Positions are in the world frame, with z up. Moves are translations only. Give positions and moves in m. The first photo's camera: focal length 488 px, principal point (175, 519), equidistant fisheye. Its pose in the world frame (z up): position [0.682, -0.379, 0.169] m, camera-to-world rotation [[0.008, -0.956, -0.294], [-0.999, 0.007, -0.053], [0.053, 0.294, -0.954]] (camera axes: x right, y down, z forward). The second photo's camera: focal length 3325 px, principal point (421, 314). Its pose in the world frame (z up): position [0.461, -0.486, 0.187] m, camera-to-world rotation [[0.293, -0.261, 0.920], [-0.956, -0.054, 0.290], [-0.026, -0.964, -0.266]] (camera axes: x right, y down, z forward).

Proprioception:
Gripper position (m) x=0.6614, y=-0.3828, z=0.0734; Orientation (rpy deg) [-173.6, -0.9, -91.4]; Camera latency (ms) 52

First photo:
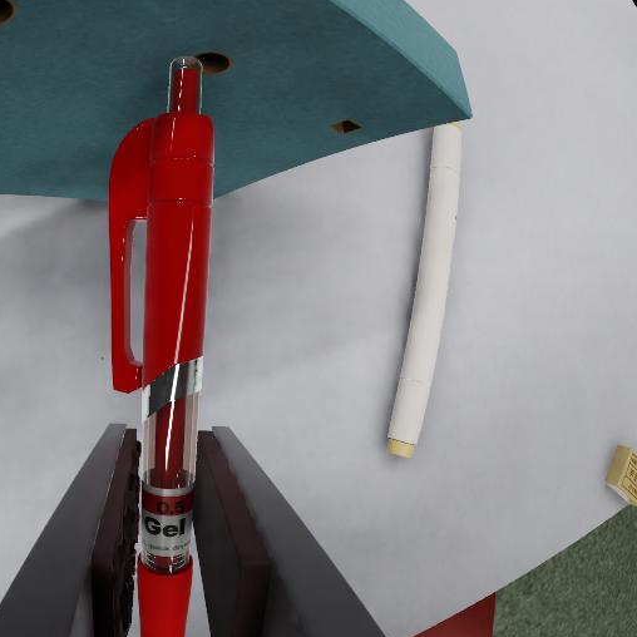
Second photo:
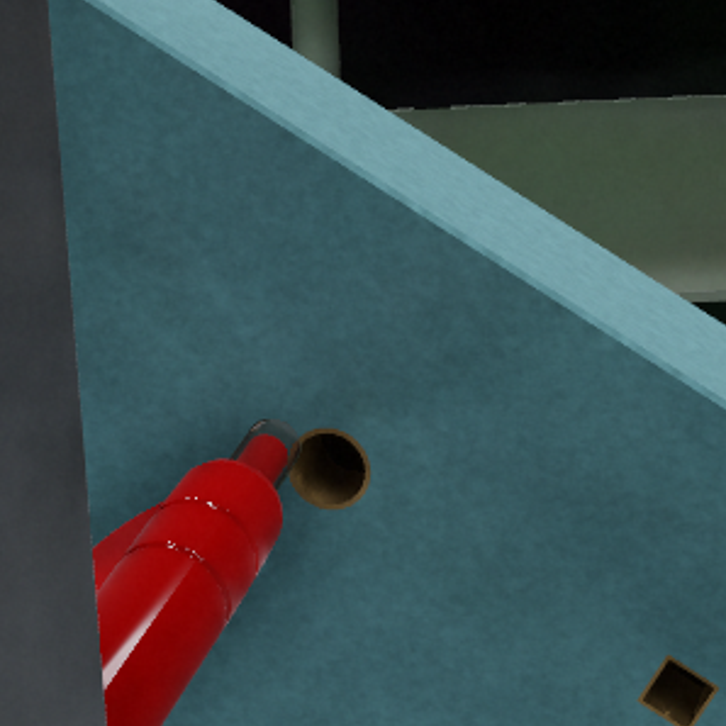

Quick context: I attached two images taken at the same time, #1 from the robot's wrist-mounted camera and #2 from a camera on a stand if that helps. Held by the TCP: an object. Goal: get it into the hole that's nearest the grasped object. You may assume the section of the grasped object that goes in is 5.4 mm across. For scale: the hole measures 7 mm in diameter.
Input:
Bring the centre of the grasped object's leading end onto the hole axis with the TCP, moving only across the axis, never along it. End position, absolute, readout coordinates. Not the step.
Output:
x=0.6616, y=-0.3870, z=0.0700
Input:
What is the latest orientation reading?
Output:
[-173.6, -0.9, -91.4]
